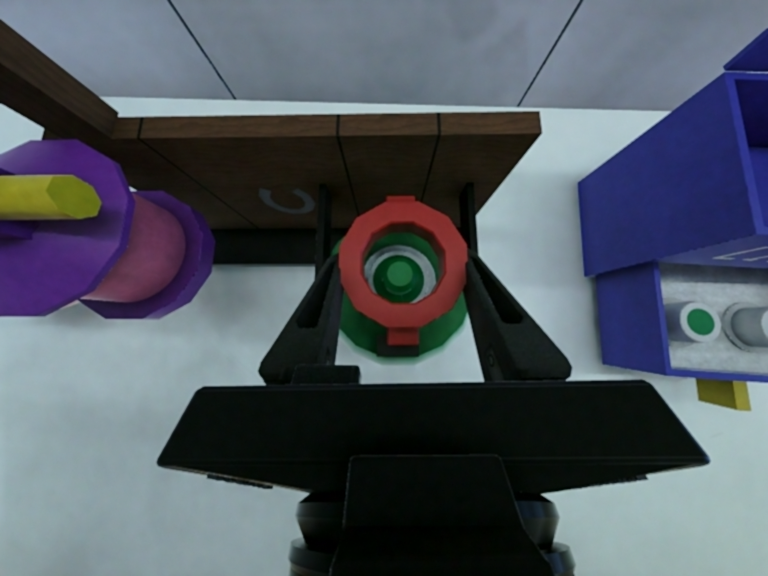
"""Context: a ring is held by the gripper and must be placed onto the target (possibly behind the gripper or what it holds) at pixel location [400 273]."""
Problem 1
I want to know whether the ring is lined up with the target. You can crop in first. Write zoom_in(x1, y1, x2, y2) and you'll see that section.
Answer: zoom_in(280, 130, 530, 380)
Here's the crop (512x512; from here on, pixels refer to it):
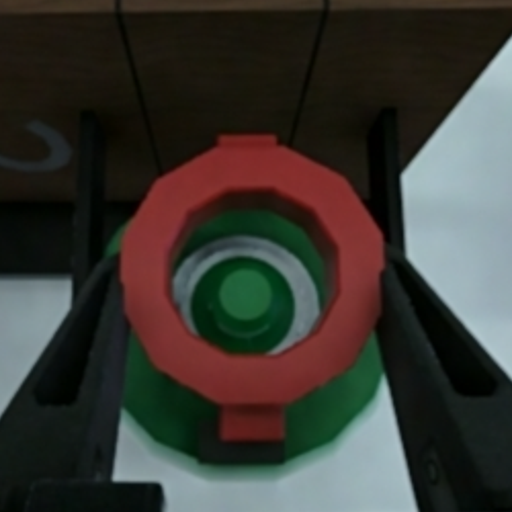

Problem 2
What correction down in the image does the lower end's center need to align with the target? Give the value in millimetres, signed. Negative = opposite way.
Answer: 2.1

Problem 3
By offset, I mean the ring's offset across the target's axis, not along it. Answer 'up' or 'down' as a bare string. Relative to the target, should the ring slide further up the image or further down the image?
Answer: down

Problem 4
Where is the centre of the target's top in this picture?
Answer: (245, 294)

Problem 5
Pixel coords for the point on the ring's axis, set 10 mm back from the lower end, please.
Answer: (250, 274)

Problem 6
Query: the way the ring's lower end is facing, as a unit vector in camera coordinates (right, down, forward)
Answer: [0.02, 0.14, 0.99]

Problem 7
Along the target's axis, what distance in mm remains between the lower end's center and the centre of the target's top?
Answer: Unclear when looking along the axis: roughly 0 to 14 mm. A side view would settle it.

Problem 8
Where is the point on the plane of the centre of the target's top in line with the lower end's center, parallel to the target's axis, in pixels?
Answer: (247, 286)
